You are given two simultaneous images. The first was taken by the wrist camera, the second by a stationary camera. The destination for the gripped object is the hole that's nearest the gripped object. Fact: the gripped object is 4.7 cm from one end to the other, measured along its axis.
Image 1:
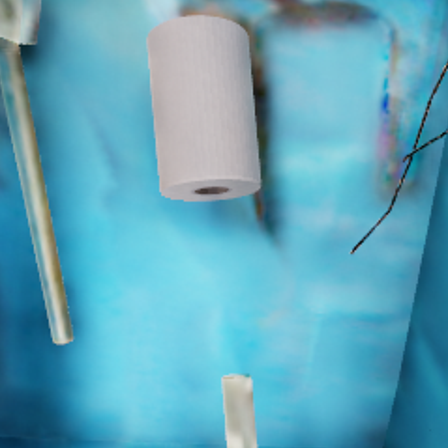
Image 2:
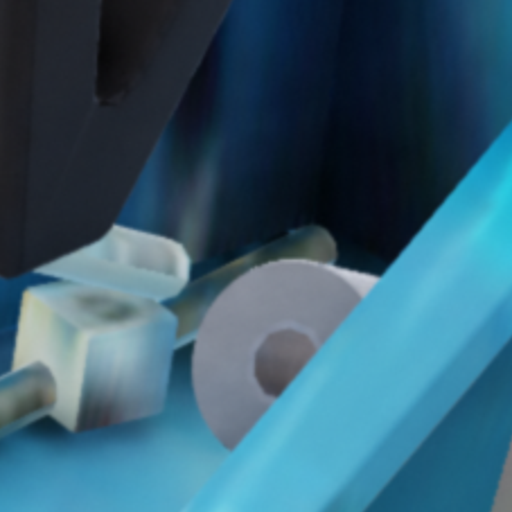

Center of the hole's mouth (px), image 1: (211, 191)
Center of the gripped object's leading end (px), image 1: (236, 374)
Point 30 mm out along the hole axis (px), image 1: (225, 352)
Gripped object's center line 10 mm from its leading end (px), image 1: (240, 431)
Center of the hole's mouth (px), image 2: (286, 364)
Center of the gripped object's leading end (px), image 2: (164, 269)
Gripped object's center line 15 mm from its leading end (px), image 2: (84, 250)
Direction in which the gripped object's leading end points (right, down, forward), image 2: [0.36, 0.12, 0.93]
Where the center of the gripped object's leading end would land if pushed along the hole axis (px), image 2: (330, 306)
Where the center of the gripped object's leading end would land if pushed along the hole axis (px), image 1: (219, 182)
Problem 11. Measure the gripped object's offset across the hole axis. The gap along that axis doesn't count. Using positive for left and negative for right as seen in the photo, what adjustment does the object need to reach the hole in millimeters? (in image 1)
+1.5 mm
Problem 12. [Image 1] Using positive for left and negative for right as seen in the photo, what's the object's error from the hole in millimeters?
-1.5 mm
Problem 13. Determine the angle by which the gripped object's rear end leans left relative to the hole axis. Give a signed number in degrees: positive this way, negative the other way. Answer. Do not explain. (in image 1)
0
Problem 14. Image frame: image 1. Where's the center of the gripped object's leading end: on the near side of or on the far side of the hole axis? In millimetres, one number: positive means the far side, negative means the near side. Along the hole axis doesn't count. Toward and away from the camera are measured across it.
-6.2
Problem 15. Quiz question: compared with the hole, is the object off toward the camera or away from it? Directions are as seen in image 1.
Toward it
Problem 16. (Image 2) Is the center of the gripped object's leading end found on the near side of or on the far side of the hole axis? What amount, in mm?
Near side, 2.9 mm
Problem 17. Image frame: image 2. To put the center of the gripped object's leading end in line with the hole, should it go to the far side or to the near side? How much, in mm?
Far side, 2.9 mm
